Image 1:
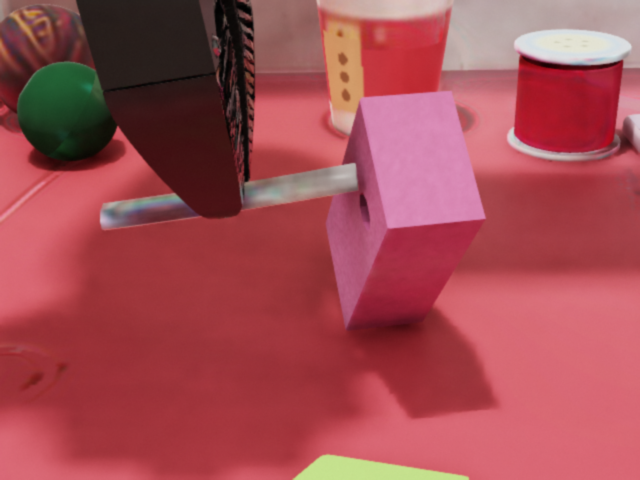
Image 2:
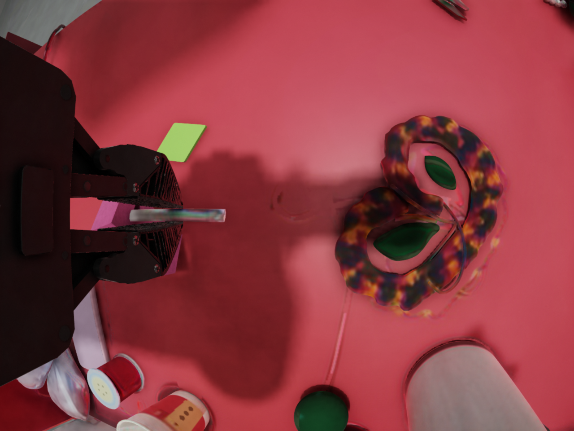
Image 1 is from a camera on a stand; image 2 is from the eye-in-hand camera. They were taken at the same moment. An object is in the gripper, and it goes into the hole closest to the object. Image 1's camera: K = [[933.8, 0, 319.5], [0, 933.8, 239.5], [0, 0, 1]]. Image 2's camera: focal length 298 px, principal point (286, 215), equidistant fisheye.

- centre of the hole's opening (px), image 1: (364, 211)
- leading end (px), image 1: (357, 176)
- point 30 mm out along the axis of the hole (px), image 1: (256, 222)
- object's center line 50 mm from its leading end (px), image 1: (180, 204)
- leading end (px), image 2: (131, 215)
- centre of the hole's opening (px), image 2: (137, 211)
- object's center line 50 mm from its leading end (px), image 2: (192, 215)
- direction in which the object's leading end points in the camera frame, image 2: [-1.00, 0.00, 0.08]
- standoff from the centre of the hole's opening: 2 mm
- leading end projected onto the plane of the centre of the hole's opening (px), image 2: (130, 216)
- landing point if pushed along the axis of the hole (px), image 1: (362, 176)
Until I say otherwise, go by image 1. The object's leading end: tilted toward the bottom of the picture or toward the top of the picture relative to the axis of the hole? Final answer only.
up
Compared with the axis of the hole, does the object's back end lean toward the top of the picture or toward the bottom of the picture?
down
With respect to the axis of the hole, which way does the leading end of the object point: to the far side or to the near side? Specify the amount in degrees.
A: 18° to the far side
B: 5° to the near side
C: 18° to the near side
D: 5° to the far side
C
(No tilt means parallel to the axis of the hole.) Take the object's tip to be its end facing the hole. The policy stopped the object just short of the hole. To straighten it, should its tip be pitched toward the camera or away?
Its tip should be pitched away from the camera.
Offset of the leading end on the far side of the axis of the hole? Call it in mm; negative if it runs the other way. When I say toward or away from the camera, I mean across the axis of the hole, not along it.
-1
